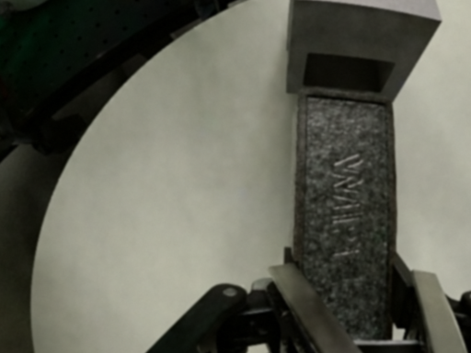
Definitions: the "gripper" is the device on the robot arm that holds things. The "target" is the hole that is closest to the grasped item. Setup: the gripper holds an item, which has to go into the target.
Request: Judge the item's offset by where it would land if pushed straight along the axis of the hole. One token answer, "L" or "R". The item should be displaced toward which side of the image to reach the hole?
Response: R
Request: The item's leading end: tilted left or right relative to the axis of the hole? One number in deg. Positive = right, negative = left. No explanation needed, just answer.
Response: +1
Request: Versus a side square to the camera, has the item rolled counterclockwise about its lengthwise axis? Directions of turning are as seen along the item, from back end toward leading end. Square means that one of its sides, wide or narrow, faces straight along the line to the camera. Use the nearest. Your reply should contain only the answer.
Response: No
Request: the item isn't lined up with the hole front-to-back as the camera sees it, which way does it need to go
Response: back, away from the camera
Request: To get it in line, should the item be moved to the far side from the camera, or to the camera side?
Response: To the far side from the camera, 8.5 mm.
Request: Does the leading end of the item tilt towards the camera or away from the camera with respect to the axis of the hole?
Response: Towards
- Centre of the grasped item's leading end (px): (340, 104)
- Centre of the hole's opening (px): (347, 73)
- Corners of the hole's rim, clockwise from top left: (307, 52), (396, 62), (380, 93), (302, 85)
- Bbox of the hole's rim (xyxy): [302, 52, 396, 93]
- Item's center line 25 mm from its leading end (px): (340, 147)
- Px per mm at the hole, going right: 1.7
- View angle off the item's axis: 63°
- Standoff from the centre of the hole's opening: 27.3 mm
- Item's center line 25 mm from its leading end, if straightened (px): (341, 145)
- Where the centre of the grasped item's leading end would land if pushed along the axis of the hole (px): (338, 65)
